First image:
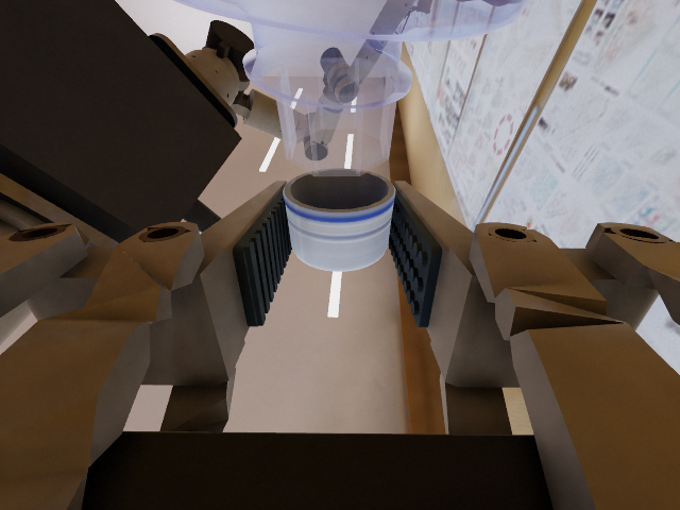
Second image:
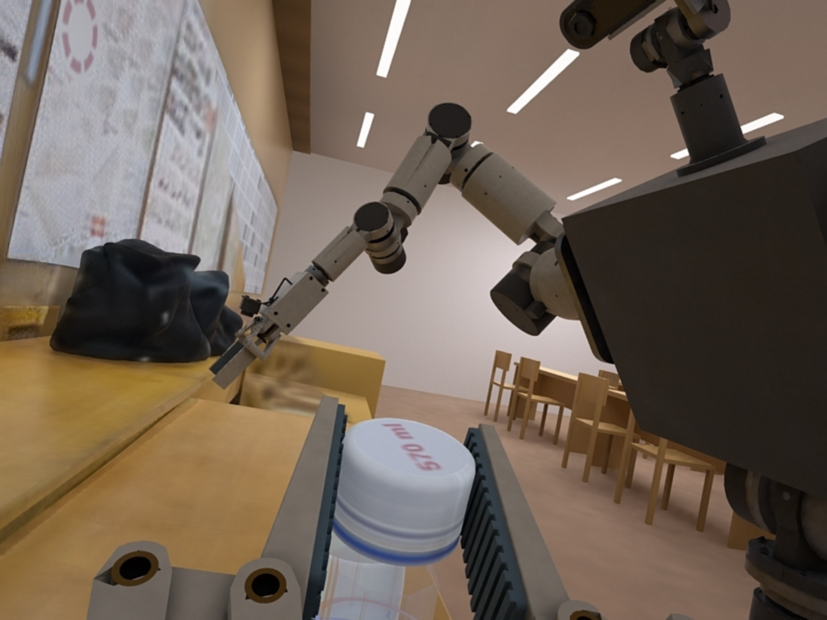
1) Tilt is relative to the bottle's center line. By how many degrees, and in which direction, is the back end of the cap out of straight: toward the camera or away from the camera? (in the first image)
12°, toward the camera
